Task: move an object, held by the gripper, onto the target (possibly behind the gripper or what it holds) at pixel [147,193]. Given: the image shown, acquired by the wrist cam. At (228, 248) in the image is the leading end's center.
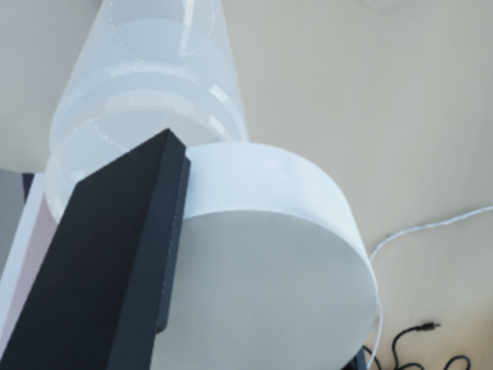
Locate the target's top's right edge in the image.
(247, 193)
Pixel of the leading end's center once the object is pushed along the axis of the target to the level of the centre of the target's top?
(222, 178)
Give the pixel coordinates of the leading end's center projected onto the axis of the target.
(140, 265)
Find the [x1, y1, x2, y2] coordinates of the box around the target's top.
[44, 105, 246, 266]
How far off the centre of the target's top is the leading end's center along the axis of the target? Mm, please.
33 mm
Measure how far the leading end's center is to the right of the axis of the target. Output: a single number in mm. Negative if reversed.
24
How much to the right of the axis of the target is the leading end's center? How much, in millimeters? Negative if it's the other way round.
24
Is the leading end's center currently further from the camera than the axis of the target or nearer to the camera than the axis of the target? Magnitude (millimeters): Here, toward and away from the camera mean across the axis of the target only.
nearer, 6 mm
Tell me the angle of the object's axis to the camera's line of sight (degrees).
42 deg
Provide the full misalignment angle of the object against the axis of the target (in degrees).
1 deg
